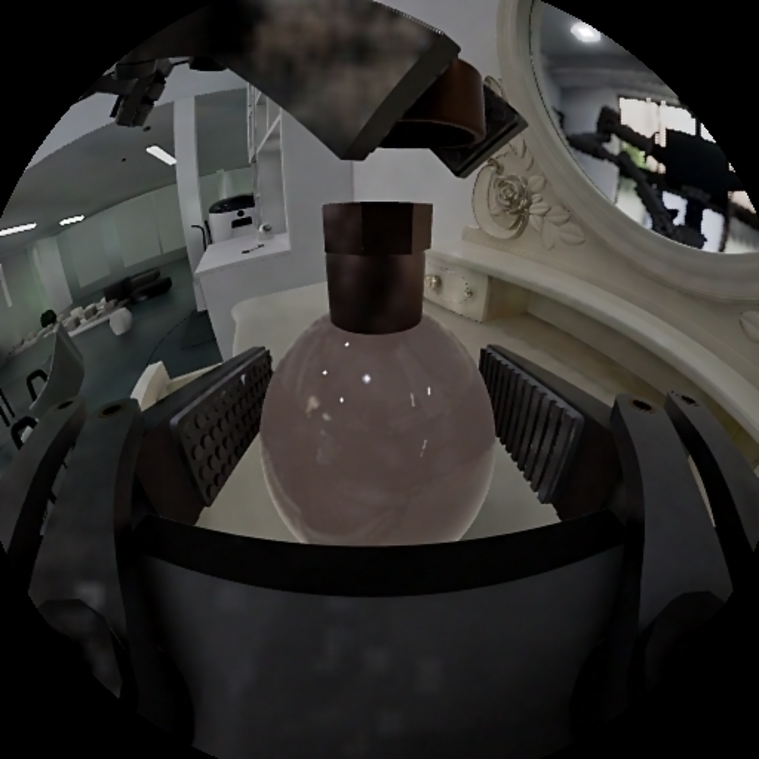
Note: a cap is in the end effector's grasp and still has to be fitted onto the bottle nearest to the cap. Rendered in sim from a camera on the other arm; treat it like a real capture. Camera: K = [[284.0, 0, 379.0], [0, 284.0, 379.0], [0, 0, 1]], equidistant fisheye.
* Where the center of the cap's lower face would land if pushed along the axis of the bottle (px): (410, 202)
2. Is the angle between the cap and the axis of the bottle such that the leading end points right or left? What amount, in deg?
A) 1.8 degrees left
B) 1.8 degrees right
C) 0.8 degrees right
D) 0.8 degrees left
B
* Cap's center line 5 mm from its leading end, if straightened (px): (410, 115)
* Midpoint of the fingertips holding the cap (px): (448, 120)
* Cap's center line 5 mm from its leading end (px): (410, 115)
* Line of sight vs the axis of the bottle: 89.6 degrees
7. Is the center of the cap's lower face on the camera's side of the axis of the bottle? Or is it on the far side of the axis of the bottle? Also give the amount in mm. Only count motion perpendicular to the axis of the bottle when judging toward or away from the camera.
Hard to tell from this view: somewhere between 15 mm to the camera's side and 7 mm to the far side. A closer look or another angle would help.
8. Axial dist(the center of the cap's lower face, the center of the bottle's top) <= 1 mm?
No
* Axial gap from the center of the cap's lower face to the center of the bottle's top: 14 mm
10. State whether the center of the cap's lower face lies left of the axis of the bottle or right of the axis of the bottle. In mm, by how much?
Right, 7 mm
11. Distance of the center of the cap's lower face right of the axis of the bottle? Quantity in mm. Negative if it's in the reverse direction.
7
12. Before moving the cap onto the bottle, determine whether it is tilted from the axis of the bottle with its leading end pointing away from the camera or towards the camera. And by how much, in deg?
Towards, 0.7 degrees
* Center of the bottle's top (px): (374, 201)
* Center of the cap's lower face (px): (411, 137)
